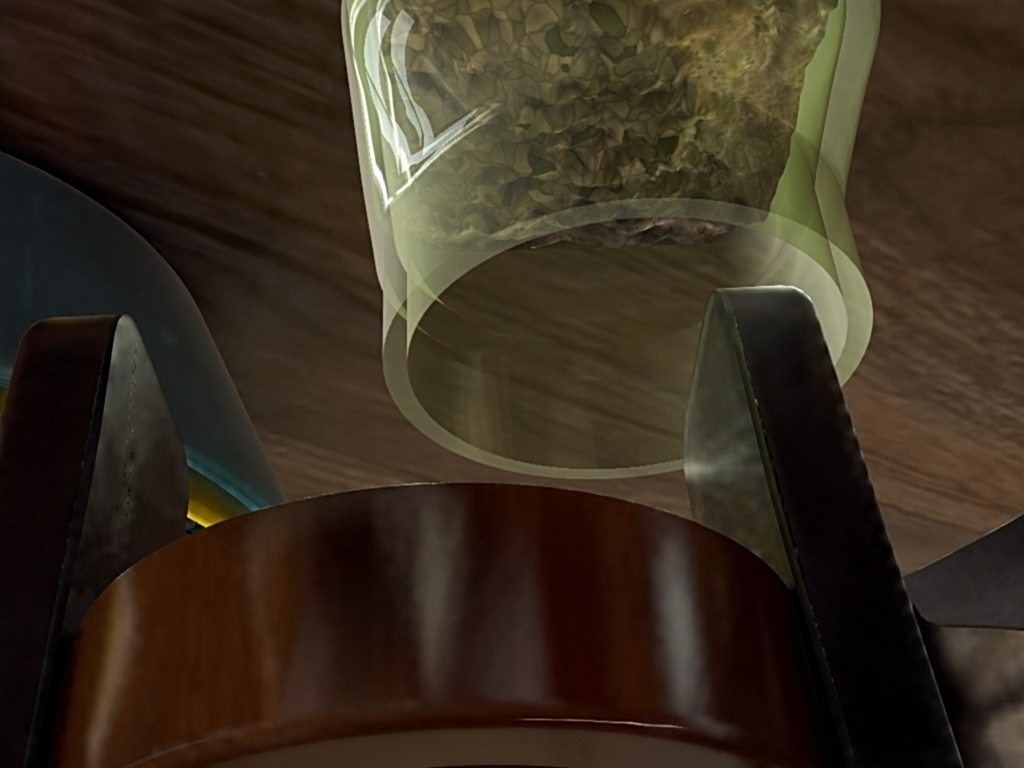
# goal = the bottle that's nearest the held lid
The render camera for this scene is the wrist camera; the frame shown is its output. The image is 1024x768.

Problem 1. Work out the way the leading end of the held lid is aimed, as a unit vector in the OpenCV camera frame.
[-0.07, -0.78, 0.63]

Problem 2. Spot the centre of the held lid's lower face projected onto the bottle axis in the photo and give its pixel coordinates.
(667, 687)

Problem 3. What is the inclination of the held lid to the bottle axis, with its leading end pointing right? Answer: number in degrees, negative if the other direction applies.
-1

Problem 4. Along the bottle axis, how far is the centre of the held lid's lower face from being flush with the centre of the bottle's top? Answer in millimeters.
26.3 mm

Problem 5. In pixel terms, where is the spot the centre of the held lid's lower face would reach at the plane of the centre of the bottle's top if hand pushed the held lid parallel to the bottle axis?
(440, 341)

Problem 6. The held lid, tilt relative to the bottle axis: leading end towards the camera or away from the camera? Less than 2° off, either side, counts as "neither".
away

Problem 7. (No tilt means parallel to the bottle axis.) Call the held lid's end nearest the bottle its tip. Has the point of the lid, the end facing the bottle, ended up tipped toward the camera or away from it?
Away from it

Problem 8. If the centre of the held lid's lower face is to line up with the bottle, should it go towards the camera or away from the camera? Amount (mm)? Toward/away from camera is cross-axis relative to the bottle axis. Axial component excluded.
away, 4.8 mm

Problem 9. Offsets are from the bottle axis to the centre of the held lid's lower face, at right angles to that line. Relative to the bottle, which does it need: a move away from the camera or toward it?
away

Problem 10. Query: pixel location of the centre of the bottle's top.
(625, 363)

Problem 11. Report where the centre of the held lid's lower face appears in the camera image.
(448, 678)

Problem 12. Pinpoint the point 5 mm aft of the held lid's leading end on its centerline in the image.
(450, 755)

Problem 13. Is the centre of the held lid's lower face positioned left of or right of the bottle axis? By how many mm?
left, 14.2 mm

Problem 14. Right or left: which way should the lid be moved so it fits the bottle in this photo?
right
